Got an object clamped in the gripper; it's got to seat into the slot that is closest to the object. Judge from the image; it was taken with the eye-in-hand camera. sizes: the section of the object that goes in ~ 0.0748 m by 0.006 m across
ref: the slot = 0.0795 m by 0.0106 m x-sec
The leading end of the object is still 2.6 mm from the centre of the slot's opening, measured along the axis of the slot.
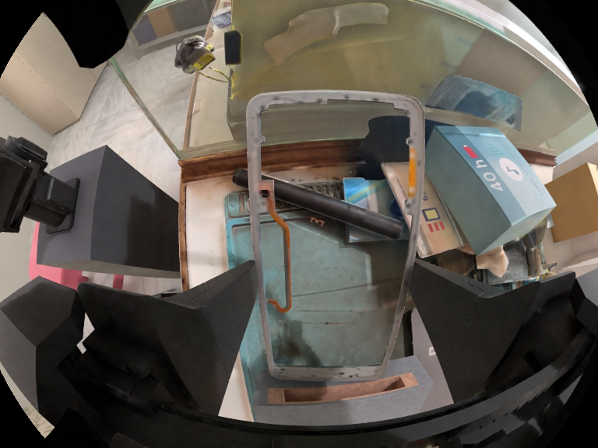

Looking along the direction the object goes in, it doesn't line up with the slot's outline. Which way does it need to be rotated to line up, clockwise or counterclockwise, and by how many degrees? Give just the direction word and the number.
counterclockwise 6.9
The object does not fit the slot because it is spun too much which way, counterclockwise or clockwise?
clockwise
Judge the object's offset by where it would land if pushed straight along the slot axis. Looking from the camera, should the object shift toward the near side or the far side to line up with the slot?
Near side
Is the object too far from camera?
Yes
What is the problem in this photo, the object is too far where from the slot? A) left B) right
A
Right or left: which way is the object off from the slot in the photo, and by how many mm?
Left, 13.7 mm
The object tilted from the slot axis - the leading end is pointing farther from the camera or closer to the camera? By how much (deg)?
5.2° farther
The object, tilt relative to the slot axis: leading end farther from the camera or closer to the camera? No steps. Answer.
Farther
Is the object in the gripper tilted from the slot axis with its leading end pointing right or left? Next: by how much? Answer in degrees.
0.6° left
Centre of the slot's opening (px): (346, 391)
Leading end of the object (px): (327, 378)
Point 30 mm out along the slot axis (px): (352, 360)
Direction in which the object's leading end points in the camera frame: [0.02, 0.96, 0.27]
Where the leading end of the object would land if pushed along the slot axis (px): (326, 380)
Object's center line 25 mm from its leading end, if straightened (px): (329, 352)
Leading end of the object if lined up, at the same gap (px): (346, 389)
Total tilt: 5.2°
